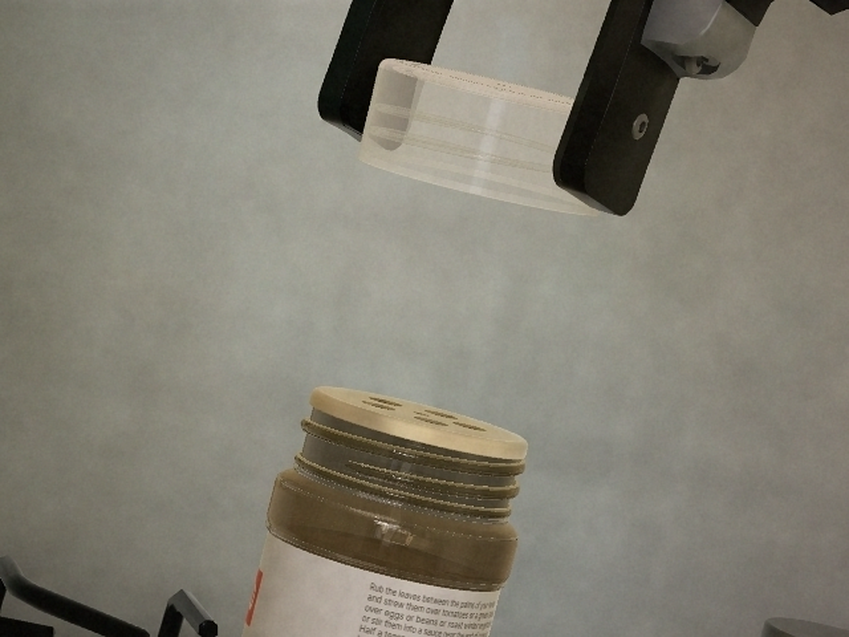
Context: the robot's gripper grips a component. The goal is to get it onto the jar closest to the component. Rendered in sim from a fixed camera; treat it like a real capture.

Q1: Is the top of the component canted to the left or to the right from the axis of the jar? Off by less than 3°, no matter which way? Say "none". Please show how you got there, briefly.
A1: Lower end at x=478, y=186
10 mm back along its center line: x=491, y=130
If it were straight, that would be at x=492, y=131
The difference has a component of 1.2 px to the left
At about 5.7 px/mm, that's 1.2 / 5.7 = 0.2 mm
Its top leans asin(0.2 / 10) = 1° that way, so its lower end points to the right
Final answer: none
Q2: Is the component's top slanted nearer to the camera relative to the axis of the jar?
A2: yes
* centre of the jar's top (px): x=421, y=413
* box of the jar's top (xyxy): [313, 384, 529, 442]
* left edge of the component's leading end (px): x=357, y=157
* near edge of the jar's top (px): x=418, y=424
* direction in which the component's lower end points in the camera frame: [-0.23, 0.97, 0.11]
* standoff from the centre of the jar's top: 41.3 mm
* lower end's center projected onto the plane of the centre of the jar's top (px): x=420, y=412
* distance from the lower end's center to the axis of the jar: 0.2 mm
